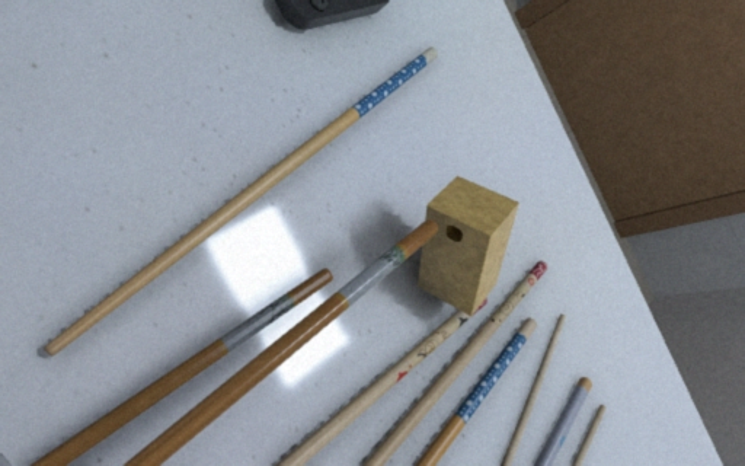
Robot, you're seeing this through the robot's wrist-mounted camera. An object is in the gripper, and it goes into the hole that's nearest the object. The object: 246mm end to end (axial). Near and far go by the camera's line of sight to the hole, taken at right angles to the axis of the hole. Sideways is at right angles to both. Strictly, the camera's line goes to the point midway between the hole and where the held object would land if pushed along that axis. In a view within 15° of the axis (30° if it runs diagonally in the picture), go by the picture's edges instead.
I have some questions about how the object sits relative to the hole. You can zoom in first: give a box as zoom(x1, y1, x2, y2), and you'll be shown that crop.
zoom(350, 160, 500, 310)
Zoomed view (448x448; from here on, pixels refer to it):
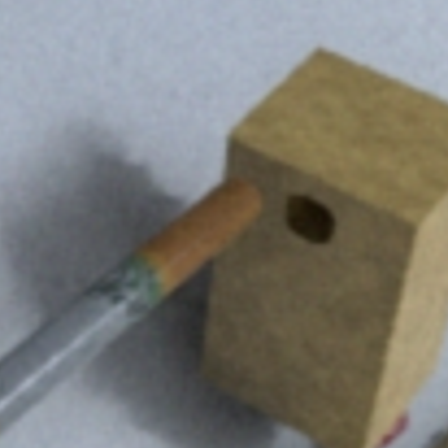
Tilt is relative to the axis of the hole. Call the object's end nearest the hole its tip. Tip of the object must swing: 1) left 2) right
1
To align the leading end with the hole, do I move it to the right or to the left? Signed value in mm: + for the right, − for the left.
9
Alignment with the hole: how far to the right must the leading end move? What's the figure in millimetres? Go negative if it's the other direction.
9
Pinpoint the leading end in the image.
[244, 196]
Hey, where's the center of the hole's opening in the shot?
[309, 219]
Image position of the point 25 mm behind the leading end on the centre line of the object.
[134, 286]
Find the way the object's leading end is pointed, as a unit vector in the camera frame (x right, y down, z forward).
[0.66, -0.49, 0.57]
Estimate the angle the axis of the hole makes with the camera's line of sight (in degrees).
48.0
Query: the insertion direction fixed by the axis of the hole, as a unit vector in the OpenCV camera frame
[0.60, -0.55, 0.58]
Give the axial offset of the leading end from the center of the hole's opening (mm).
7
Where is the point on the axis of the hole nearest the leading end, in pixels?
[285, 245]
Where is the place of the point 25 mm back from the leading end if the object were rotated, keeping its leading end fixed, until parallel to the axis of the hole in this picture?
[144, 297]
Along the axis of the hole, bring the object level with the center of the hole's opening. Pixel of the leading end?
[268, 171]
